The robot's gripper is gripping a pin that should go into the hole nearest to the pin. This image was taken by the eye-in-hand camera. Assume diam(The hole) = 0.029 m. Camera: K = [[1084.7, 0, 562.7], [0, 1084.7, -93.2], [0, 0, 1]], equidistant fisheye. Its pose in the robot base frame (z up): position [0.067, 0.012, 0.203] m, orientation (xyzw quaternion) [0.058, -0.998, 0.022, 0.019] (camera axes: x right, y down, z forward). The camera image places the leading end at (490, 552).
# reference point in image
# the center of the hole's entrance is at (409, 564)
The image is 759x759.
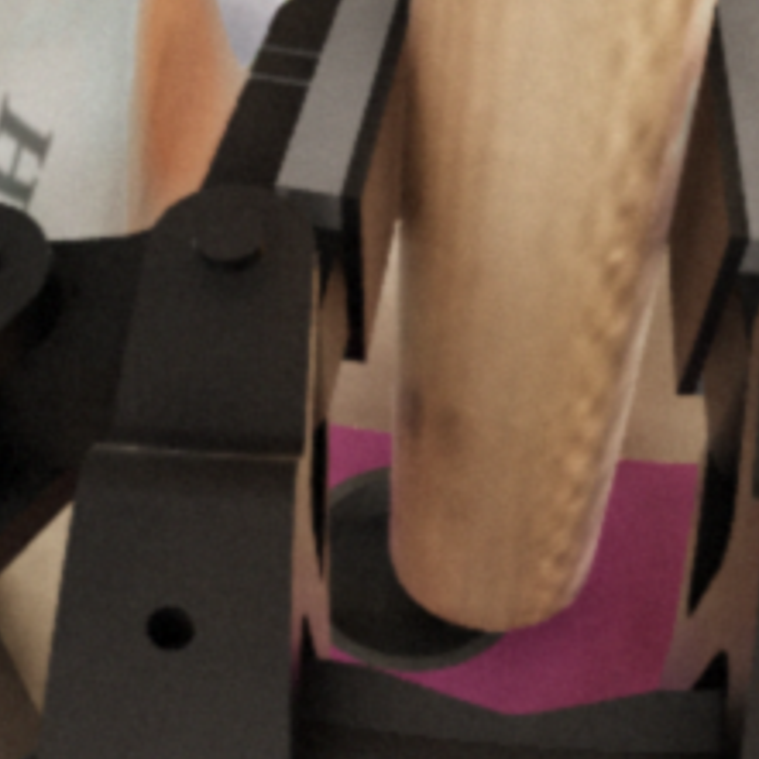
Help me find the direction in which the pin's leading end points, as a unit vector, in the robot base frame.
[-0.01, 0.91, -0.40]

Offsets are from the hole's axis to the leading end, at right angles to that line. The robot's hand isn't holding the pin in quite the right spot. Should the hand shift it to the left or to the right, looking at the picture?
It should shift it to the left.

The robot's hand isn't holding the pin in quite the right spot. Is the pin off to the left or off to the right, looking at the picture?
It's off to the right.

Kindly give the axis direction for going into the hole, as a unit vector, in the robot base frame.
[0.00, 0.83, -0.55]

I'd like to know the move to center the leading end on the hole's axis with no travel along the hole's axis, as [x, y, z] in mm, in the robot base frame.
[10.9, 0.6, 1.0]

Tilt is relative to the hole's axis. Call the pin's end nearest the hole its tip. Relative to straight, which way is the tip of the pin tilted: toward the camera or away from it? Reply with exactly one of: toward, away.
toward

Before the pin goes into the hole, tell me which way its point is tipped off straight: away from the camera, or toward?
Toward

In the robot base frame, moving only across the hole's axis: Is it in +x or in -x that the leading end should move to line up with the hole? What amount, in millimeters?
+x, 10.9 mm

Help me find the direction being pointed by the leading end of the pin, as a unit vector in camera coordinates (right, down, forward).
[-0.11, 0.93, 0.36]

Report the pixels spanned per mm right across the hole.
7.2

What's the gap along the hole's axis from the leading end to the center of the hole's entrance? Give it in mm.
5.0 mm

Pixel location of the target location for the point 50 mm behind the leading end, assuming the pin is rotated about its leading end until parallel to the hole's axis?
(523, 354)

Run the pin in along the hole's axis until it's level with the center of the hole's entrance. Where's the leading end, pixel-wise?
(488, 566)

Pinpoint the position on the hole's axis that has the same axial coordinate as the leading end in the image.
(410, 550)

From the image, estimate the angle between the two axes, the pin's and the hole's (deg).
10 degrees
